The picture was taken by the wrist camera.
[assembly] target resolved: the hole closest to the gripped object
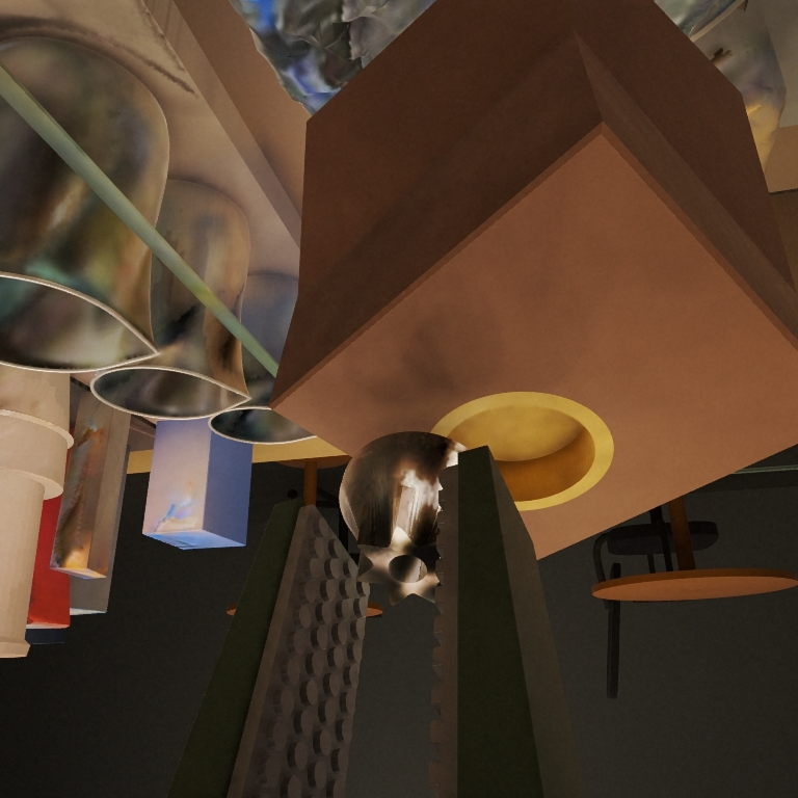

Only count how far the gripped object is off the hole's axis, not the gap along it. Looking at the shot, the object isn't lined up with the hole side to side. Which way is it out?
Left
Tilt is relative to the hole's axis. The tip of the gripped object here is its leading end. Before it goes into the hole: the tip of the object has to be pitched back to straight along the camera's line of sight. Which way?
Toward the lens
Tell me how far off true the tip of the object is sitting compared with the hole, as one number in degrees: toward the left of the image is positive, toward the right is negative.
-2°
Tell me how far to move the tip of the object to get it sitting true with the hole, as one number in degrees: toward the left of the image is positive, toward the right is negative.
2°
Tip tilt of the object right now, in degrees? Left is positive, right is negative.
-2°
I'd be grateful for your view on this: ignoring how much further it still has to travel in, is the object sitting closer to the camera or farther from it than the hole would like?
closer
